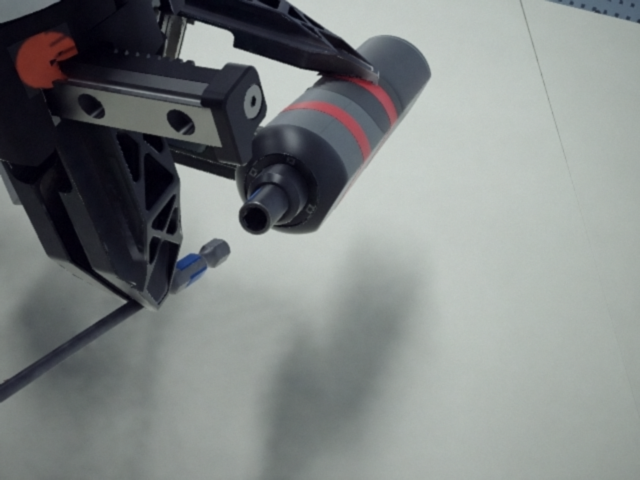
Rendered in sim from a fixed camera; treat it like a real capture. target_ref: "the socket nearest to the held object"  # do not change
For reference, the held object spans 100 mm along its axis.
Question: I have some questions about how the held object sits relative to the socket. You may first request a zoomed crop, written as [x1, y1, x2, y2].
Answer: [170, 180, 300, 310]
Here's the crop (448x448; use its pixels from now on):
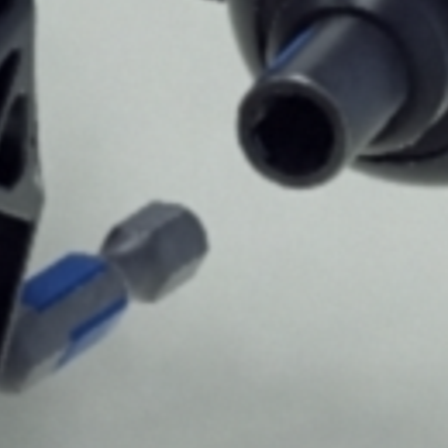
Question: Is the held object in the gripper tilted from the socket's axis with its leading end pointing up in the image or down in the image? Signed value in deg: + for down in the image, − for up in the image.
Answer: -2
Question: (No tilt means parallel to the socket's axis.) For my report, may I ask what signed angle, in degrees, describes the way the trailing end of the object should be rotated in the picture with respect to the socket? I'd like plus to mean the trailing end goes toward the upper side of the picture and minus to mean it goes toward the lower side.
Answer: +2°
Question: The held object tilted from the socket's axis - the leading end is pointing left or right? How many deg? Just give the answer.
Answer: 13° right
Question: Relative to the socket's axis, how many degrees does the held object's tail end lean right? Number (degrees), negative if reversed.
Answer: -13
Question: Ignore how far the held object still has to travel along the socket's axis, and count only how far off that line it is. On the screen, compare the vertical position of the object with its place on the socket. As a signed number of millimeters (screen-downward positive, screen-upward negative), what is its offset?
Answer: +6.7 mm
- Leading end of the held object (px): [180, 234]
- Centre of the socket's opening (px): [292, 134]
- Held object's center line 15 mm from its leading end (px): [75, 303]
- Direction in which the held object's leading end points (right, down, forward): [0.48, -0.36, 0.80]
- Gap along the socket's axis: 7.5 mm
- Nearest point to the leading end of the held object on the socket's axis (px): [261, 167]
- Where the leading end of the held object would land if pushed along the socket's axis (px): [212, 200]
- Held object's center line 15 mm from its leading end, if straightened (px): [112, 305]
